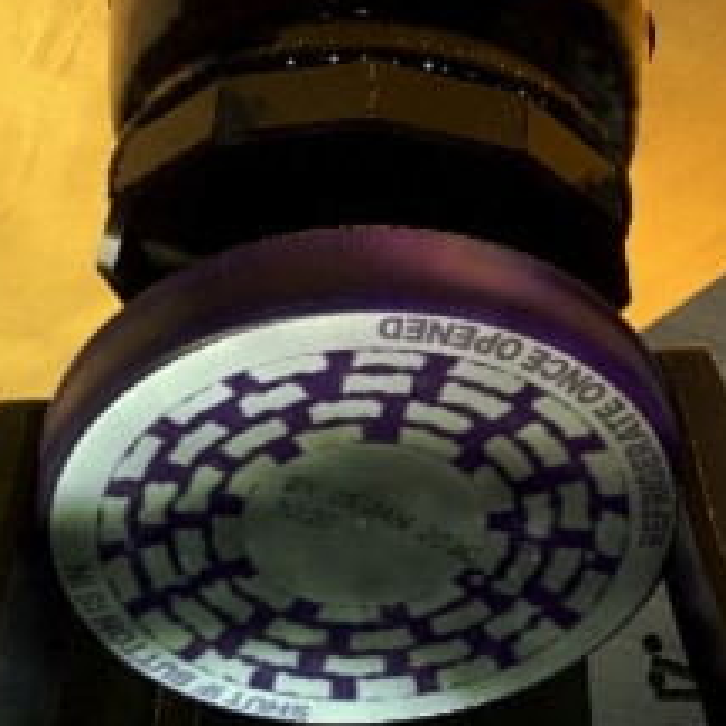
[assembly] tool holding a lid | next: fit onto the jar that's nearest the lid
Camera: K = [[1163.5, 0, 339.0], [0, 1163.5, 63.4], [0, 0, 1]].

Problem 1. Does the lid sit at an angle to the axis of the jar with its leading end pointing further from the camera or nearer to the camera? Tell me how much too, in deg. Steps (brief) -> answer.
If it were straight, the lid would be seen about 68° from end-on
It's seen about 50° from end-on
Its tail end leans 68 - 50 = 18° nearer to the camera, so its leading end points further from the camera
Answer: Further, 18°

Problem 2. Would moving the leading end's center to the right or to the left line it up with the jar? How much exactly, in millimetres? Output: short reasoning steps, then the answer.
Leading end at [360, 470], jar at [362, 285]
Gap along the axis ≈ 18.6 mm
Pushed straight on, it lands at [368, 315]
Its miss has a component of 7.1 px to the right
Scale that way ≈ 8.69 px/mm
Offset = 7.1 / 8.69 = 0.8 mm
Answer: Left, 0.8 mm

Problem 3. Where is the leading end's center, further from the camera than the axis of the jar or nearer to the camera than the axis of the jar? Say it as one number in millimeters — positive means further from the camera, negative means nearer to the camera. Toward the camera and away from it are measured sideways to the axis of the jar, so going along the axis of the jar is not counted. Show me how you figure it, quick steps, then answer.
Leading end at [360, 470], jar at [362, 285]
Gap along the axis ≈ 18.6 mm
Pushed straight on, it lands at [368, 315]
Its miss has a component of 29.0 px further from the camera
Scale that way ≈ 4.43 px/mm
Offset = 29.0 / 4.43 = 6.5 mm
Answer: 6.5

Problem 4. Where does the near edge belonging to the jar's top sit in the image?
[371, 117]

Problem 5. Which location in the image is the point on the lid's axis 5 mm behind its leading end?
[362, 509]

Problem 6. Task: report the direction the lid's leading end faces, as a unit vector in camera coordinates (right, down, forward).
[-0.03, -0.51, 0.86]

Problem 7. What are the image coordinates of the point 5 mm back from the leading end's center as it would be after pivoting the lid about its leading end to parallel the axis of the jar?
[357, 517]

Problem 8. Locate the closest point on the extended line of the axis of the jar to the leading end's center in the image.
[353, 444]
